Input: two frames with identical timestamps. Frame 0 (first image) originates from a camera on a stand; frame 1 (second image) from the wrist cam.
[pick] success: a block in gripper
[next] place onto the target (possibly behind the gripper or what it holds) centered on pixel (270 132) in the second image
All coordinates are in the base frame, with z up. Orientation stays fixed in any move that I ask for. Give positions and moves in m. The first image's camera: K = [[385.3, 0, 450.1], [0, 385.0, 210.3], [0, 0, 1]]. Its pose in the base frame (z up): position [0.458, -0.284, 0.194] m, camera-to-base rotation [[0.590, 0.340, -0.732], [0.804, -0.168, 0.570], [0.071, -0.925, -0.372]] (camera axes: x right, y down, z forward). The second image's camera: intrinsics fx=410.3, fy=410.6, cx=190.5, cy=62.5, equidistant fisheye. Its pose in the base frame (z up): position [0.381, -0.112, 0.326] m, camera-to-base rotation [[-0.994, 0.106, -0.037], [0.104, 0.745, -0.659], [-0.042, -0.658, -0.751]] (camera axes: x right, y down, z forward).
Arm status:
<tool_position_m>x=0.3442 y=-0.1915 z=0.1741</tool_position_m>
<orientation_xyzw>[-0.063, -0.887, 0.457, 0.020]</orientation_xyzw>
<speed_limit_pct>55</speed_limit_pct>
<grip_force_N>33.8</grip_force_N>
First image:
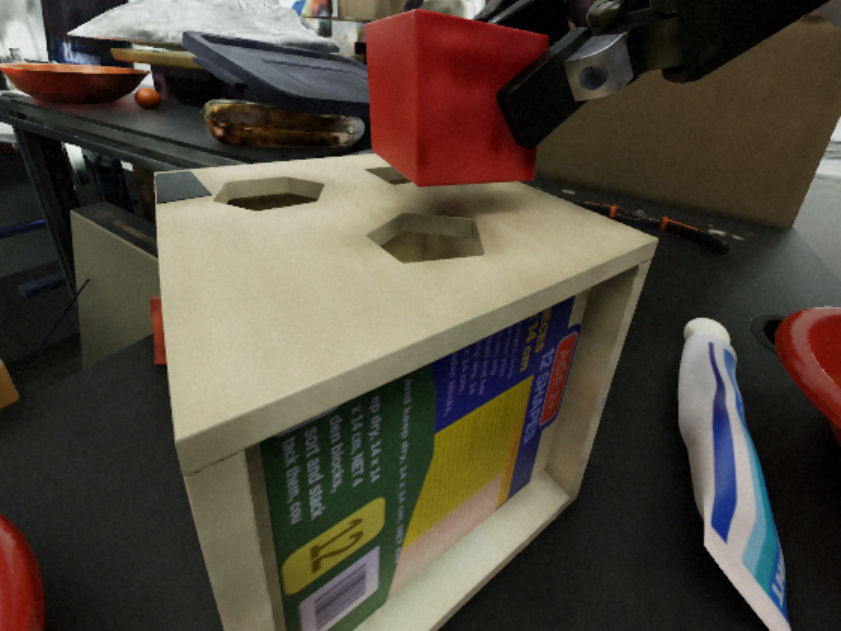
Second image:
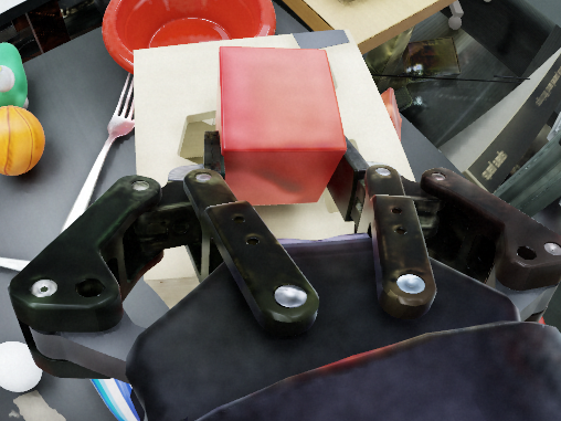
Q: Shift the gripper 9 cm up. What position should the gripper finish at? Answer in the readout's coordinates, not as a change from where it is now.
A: x=0.3442 y=-0.1915 z=0.2641
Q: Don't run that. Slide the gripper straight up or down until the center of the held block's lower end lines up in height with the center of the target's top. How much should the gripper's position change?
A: x=0.0000 y=0.0000 z=-0.0144
